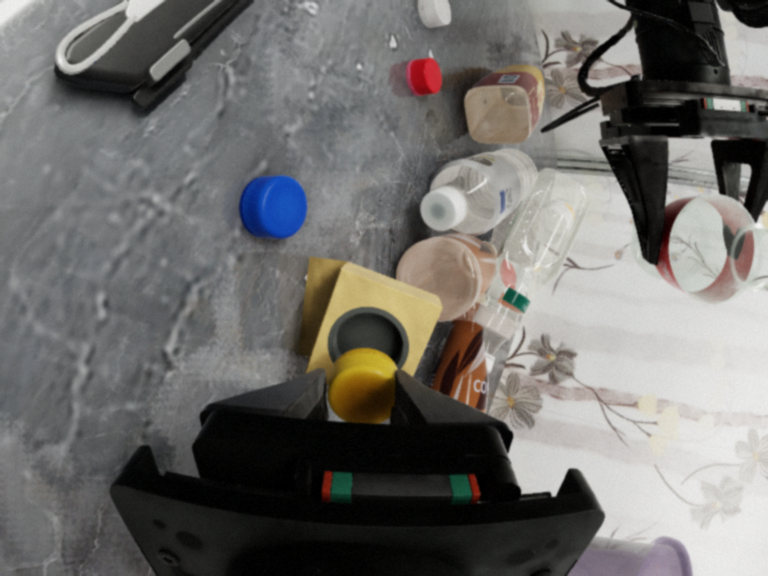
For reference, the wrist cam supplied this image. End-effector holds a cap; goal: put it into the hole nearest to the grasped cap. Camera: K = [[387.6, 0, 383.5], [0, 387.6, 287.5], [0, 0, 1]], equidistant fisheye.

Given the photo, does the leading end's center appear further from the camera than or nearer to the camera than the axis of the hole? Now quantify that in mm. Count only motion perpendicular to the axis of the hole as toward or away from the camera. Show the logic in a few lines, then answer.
Leading end at (364,378), hole at (367,346)
Gap along the axis ≈ 17.5 mm
Pushed straight in, it lands at (368,363)
Its miss has a component of 16.1 px further from the camera
Scale that way ≈ 1.94 px/mm
Offset = 16.1 / 1.94 = 8.3 mm
Answer: Further, 8.3 mm
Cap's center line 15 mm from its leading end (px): (364,397)
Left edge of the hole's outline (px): (333,338)
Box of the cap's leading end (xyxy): [330, 347, 399, 405]
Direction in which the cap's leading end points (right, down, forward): [-0.03, -0.32, 0.95]
